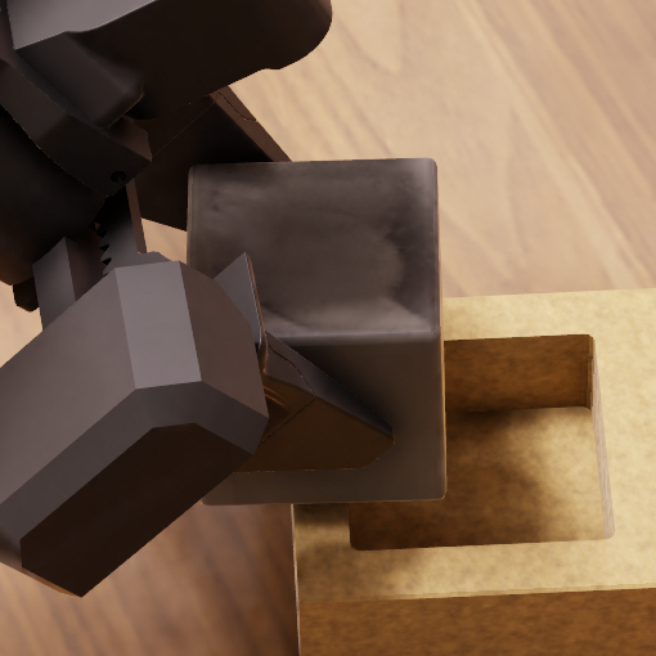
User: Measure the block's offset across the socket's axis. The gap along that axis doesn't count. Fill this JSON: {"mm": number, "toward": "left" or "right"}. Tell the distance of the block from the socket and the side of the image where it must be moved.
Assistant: {"mm": 33, "toward": "right"}

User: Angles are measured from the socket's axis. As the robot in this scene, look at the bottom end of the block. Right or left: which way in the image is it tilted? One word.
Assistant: right

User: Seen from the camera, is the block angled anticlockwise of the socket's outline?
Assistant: No

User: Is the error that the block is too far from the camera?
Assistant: Yes

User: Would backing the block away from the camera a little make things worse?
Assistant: Yes

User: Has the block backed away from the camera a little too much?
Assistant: Yes

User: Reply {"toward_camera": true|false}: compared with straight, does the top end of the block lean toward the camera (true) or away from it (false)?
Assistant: {"toward_camera": false}

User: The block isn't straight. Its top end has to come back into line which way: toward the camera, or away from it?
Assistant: toward

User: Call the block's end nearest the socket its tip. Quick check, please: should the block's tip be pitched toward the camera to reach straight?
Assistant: No
